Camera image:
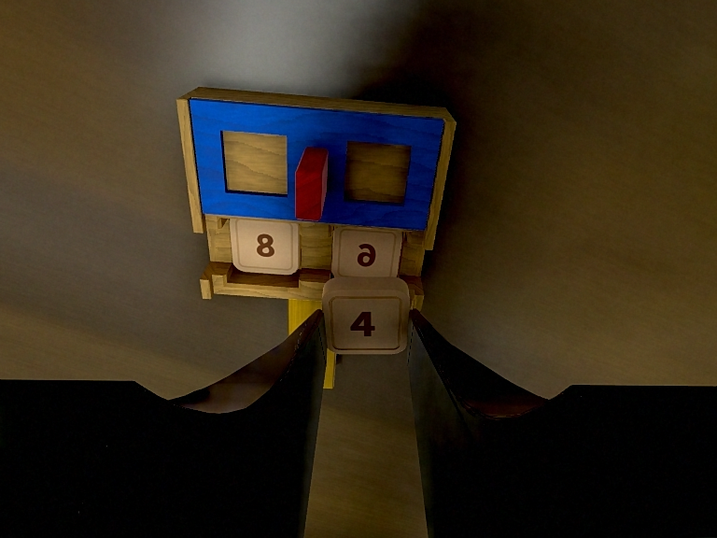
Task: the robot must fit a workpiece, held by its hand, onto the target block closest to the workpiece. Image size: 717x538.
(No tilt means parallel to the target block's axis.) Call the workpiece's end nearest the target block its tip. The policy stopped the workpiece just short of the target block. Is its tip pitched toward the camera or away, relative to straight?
Its tip is pitched toward the camera.

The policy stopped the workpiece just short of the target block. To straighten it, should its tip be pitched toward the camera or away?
Its tip should be pitched away from the camera.

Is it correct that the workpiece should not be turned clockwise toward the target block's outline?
No

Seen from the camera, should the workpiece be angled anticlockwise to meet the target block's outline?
No

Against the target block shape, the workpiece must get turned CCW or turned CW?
CW
